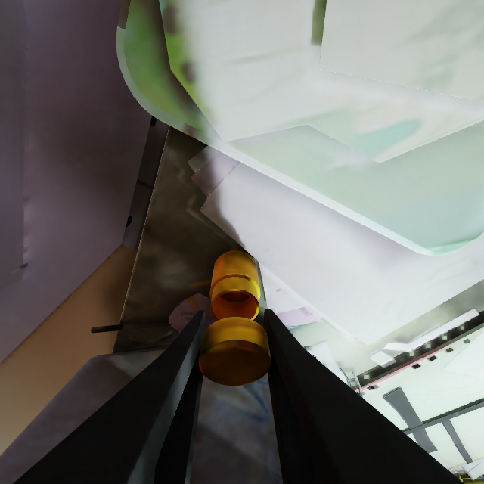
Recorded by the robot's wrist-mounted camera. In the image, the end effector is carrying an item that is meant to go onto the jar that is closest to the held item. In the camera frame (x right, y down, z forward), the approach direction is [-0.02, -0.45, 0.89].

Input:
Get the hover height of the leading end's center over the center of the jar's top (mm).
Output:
17.4 mm
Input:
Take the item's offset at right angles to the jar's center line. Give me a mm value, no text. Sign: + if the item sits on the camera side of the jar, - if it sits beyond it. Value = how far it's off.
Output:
-2.4
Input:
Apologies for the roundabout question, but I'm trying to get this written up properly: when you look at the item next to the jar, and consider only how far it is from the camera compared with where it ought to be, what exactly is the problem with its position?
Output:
It's too far from the camera
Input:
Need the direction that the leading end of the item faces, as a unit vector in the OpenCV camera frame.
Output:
[-0.03, -0.45, 0.89]
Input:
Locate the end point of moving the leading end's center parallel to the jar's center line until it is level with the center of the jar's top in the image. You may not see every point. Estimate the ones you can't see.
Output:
(235, 312)
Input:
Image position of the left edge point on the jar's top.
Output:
(210, 308)
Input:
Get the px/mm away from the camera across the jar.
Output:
1.5
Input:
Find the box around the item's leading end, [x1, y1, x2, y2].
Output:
[202, 316, 267, 362]
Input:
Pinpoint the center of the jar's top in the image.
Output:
(234, 308)
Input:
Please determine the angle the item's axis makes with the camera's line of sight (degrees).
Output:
51 deg
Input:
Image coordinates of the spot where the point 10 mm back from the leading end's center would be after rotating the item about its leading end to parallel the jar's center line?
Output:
(234, 362)
